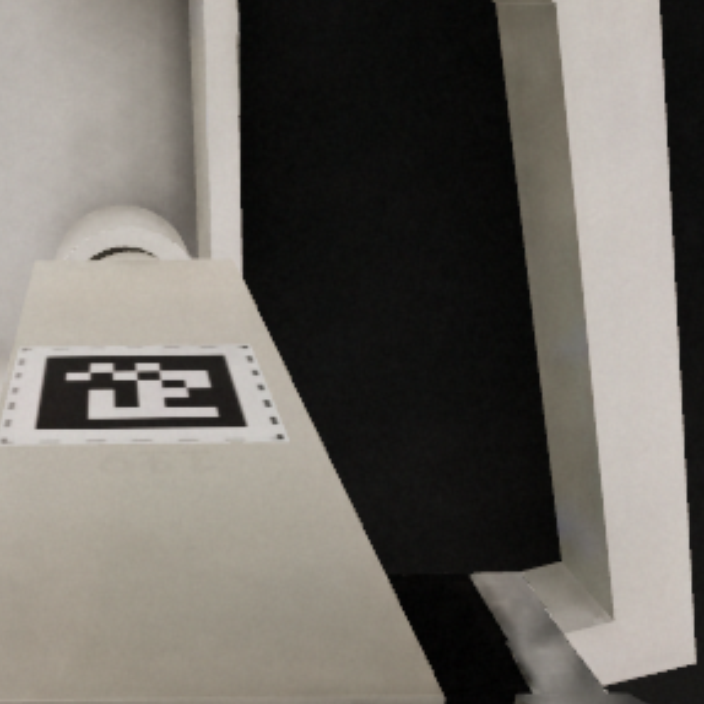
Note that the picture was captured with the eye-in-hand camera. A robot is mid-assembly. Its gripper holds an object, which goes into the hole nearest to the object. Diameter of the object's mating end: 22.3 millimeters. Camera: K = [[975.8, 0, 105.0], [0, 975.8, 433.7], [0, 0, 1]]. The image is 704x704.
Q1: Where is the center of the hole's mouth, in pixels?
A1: x=124, y=302
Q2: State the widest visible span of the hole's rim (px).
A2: 113 px
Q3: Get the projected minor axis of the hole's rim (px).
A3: 108 px
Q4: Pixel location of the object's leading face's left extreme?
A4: x=73, y=305
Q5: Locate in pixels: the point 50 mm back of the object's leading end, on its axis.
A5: x=139, y=415
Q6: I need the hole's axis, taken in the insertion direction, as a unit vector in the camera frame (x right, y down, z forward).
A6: [-0.03, -0.40, 0.92]
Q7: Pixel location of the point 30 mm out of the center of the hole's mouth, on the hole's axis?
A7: x=132, y=347
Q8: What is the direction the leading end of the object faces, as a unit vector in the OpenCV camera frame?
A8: [0.00, -0.41, 0.91]
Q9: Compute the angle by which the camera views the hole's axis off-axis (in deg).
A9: 16.1°
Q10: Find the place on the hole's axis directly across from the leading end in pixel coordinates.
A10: x=133, y=351
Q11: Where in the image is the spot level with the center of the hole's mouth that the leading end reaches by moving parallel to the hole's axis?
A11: x=121, y=262
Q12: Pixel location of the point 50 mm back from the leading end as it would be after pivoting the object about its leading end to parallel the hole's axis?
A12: x=149, y=409
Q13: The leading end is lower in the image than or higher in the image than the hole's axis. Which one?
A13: higher
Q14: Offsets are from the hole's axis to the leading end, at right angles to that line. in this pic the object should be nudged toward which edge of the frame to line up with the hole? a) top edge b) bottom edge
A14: b
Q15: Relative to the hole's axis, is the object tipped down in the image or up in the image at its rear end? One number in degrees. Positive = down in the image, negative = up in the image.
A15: 0.9
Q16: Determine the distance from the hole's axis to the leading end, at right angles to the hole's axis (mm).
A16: 9 mm
